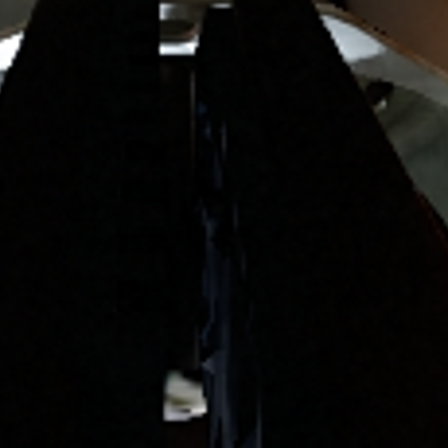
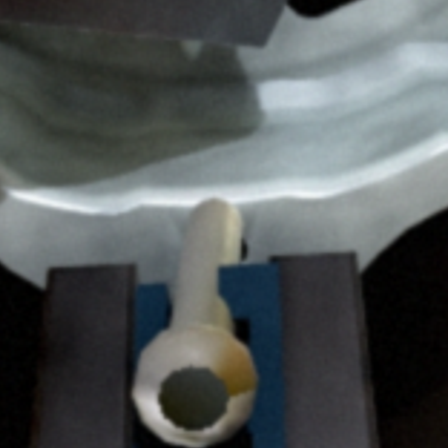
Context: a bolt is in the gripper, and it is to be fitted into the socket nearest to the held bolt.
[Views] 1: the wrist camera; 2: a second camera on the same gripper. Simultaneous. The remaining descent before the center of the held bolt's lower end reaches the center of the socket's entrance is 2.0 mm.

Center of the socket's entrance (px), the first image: (171, 32)
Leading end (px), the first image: (169, 69)
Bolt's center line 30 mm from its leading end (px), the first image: (173, 411)
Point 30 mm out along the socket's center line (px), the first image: (178, 378)
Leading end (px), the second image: (215, 221)
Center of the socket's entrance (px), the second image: (217, 251)
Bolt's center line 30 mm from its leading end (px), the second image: (193, 397)
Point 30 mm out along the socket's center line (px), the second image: (192, 423)
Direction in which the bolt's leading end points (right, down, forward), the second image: [-0.01, -0.23, 0.97]
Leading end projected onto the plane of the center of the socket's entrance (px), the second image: (216, 212)
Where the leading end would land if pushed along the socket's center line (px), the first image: (169, 49)
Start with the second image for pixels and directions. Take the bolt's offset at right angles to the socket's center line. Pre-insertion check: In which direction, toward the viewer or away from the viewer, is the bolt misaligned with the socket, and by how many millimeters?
Toward the viewer, 3.1 mm
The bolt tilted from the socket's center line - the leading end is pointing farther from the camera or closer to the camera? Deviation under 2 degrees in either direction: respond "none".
none
